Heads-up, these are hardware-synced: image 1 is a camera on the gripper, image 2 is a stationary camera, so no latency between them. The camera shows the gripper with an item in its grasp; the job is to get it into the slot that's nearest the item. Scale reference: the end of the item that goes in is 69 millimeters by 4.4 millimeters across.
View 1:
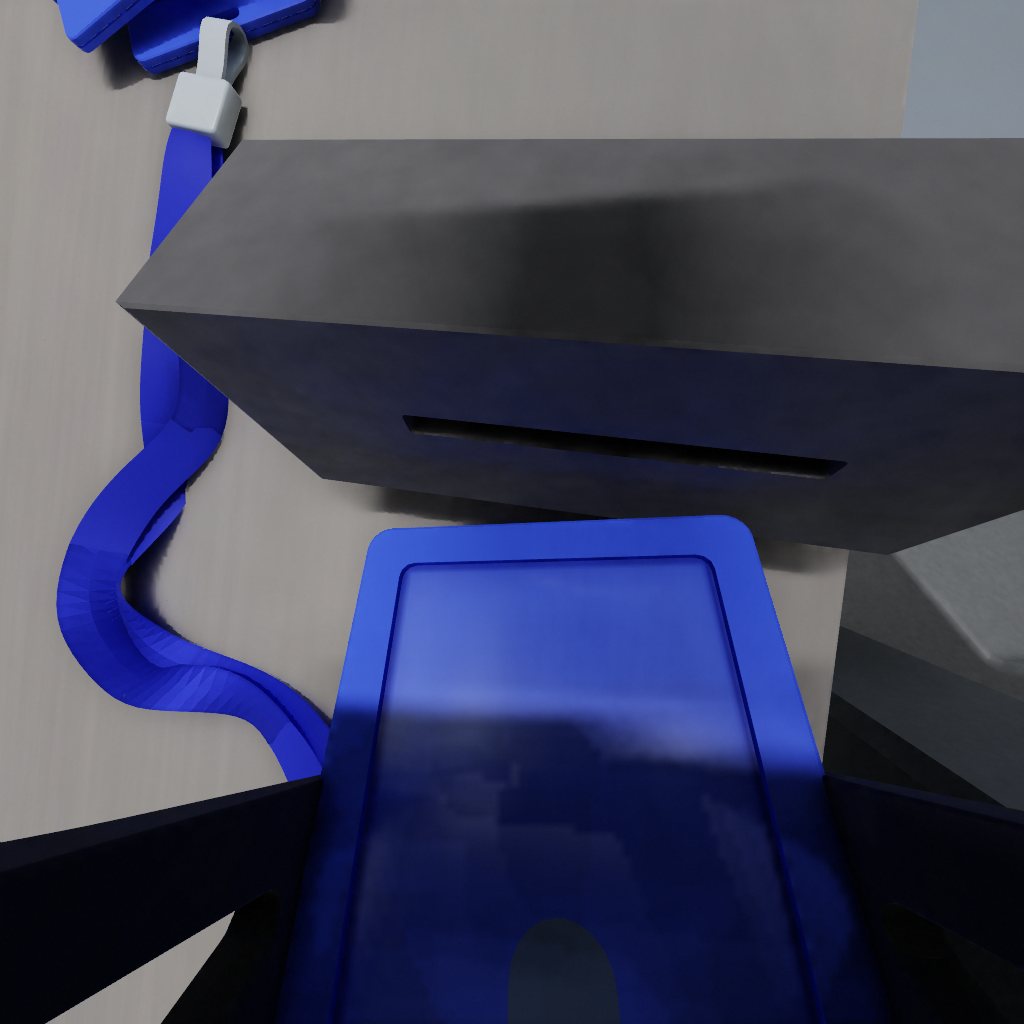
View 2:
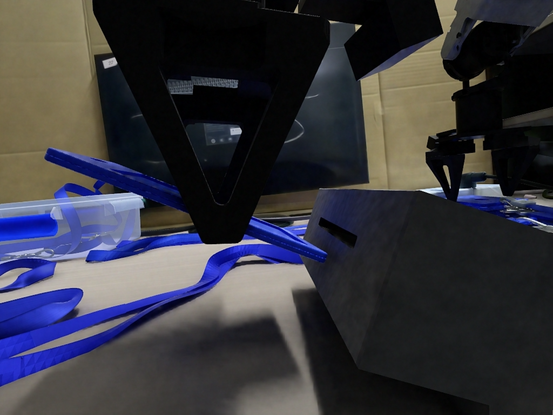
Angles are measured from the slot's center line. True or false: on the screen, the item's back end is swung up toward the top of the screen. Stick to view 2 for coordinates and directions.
True

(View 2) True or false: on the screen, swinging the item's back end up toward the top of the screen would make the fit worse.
True

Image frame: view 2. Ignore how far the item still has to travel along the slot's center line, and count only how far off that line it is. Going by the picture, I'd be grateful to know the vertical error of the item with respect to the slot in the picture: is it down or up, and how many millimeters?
Down, 11.8 mm

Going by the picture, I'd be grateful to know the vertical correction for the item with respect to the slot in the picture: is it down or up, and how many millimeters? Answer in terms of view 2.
Up, 11.8 mm

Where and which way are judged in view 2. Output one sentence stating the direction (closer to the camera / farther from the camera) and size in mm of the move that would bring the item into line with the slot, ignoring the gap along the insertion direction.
Move it 9.2 mm closer to the camera.

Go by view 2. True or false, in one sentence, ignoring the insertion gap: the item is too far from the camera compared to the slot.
True, it is too far from the camera.

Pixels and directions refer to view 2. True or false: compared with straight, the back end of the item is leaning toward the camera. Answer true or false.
true

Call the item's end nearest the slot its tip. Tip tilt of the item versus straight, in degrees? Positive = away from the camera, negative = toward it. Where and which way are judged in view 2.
+10°

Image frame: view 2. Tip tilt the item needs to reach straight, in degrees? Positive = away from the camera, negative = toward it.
-10°

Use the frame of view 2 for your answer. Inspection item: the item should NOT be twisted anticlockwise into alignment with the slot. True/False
True
